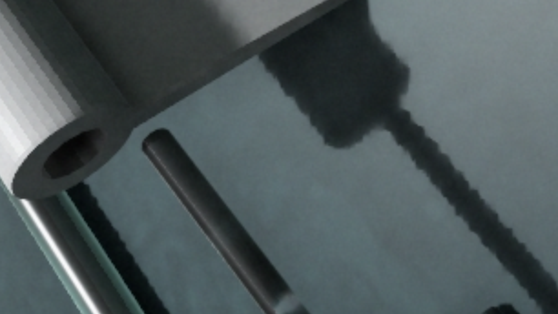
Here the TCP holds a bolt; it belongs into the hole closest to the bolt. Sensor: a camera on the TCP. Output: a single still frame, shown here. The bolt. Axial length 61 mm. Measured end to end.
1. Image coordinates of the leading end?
[152, 137]
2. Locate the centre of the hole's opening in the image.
[75, 154]
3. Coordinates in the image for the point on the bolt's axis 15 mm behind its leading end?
[222, 228]
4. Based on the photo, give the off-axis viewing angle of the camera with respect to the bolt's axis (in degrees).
69
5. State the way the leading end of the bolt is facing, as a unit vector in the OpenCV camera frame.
[-0.59, -0.73, 0.33]
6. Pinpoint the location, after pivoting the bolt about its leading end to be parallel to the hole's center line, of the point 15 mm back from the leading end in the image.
[220, 229]
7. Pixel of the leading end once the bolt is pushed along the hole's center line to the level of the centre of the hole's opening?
[138, 118]
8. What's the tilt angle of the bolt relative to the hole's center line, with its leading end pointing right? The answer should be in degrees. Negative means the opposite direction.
-1
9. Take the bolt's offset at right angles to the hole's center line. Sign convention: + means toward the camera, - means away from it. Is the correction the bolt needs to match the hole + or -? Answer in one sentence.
The correction is +.
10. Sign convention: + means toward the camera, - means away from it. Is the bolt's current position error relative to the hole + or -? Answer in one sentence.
The error is -.
